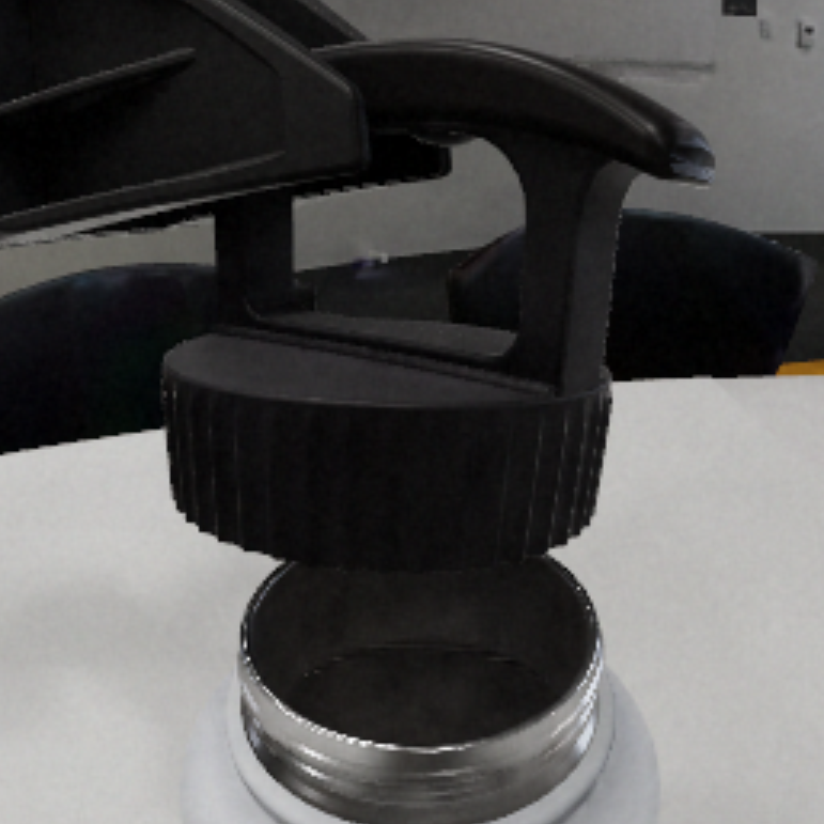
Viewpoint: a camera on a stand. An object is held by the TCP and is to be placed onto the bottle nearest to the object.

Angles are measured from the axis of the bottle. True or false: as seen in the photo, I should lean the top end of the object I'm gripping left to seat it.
True
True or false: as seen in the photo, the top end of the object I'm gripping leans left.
False
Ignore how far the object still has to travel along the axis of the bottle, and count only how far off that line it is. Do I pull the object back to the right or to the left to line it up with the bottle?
right
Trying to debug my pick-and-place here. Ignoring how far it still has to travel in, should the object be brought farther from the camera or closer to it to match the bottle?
Closer
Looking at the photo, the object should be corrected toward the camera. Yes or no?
Yes
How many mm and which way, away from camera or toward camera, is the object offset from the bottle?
15.1 mm away from the camera.
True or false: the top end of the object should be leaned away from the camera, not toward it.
False
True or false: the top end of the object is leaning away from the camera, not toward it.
True
